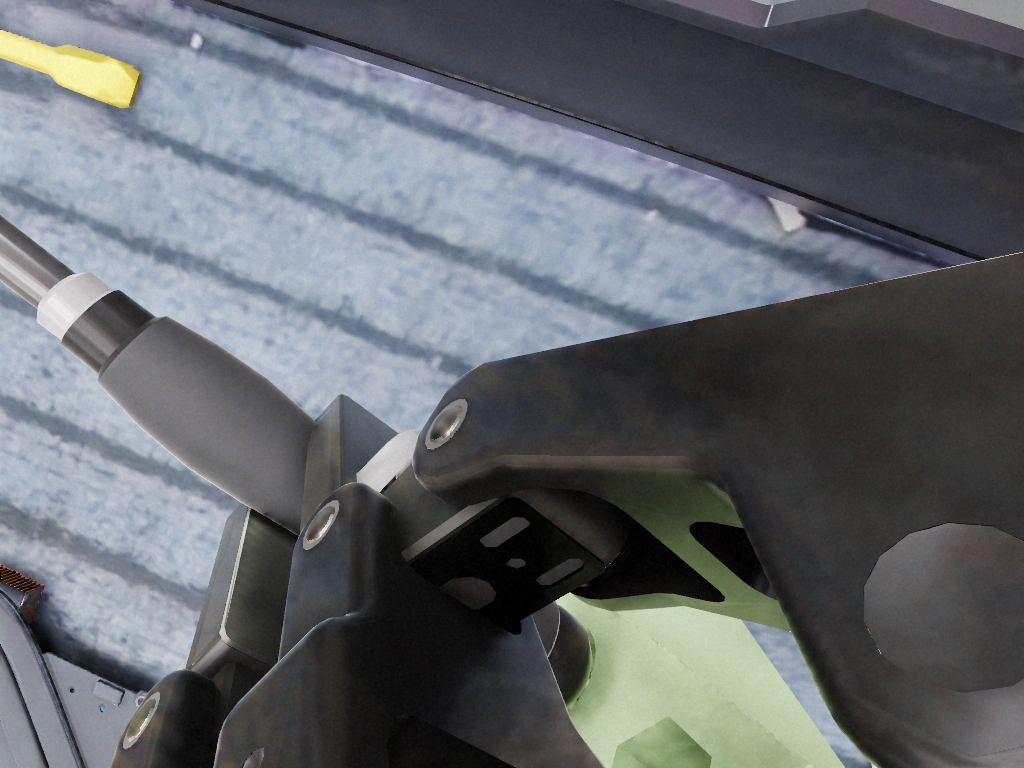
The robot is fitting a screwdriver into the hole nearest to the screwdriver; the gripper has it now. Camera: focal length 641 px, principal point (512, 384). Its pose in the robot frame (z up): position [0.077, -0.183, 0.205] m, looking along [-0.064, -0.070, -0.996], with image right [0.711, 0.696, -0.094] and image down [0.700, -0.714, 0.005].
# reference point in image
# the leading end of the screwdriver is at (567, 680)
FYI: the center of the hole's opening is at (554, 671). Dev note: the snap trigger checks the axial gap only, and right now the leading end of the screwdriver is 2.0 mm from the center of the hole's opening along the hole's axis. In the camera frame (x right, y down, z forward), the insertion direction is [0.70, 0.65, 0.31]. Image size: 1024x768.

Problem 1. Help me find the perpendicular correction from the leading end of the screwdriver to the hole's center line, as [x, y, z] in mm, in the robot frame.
[-2.6, -3.1, -6.6]
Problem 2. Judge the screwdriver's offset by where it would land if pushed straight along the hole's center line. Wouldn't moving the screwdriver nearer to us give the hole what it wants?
No
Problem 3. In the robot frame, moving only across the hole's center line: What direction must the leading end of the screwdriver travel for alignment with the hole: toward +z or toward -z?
-z
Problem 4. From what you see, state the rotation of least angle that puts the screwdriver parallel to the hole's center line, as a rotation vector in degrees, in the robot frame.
[0, 3, -1]
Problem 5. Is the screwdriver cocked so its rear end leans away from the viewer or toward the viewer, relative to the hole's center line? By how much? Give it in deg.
2.6° away
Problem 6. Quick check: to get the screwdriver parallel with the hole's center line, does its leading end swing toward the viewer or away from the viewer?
away
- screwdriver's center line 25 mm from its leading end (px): (475, 609)
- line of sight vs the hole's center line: 53.8°
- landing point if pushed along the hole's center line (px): (574, 685)
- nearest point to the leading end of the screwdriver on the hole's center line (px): (548, 666)
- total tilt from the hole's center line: 2.7°
